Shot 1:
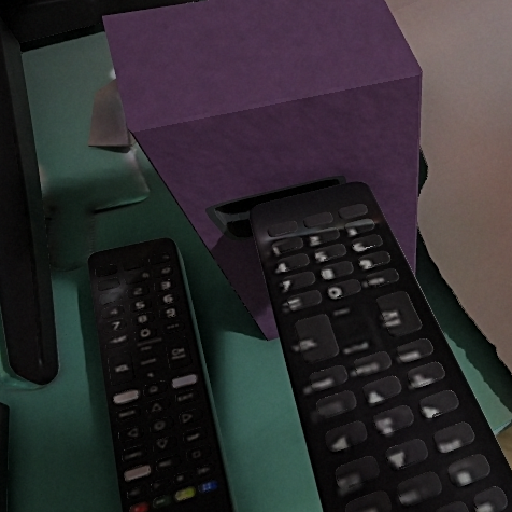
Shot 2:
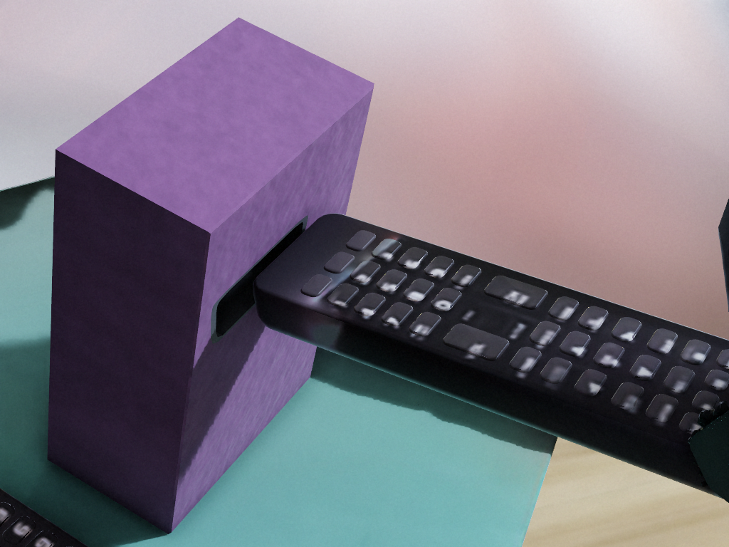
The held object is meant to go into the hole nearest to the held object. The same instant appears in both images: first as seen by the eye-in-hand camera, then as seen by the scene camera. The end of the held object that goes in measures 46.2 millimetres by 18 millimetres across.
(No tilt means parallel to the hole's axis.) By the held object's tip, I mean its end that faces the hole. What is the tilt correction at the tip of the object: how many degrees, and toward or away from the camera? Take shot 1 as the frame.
12° toward the camera
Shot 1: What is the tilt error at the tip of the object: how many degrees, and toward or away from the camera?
12° away from the camera
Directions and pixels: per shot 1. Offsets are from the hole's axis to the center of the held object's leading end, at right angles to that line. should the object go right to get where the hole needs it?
no
